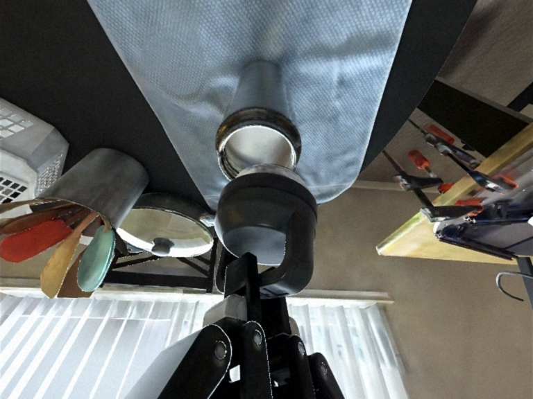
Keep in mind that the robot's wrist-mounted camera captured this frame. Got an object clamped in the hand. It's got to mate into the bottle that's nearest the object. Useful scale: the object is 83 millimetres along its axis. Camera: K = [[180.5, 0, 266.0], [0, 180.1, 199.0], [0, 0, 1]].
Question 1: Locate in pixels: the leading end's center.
[269, 194]
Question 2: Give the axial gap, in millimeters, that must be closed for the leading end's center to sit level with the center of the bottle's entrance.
26.7 mm
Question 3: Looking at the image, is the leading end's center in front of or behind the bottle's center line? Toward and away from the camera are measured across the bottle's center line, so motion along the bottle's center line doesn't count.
Behind
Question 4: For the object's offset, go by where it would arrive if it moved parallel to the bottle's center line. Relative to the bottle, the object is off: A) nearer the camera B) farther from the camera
B
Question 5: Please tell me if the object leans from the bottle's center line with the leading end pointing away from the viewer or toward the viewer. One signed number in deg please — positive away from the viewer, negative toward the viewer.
0
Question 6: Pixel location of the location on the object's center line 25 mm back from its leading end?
[266, 217]
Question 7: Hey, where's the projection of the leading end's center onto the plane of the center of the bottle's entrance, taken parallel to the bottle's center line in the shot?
[269, 175]
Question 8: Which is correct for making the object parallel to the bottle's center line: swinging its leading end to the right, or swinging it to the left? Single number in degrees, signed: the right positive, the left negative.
-6
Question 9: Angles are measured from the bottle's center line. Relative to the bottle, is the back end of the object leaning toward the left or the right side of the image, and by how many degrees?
Toward the left side, 6 degrees
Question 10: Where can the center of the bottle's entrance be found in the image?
[257, 163]
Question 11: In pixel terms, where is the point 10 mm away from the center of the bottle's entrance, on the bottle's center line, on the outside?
[257, 170]
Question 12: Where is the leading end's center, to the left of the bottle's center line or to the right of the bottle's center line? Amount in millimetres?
Right, 12.1 mm
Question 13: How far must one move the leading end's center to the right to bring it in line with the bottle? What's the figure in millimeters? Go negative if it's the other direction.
-12.1
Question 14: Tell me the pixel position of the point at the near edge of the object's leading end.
[272, 163]
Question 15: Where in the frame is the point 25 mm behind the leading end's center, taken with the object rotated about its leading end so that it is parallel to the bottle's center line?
[269, 217]
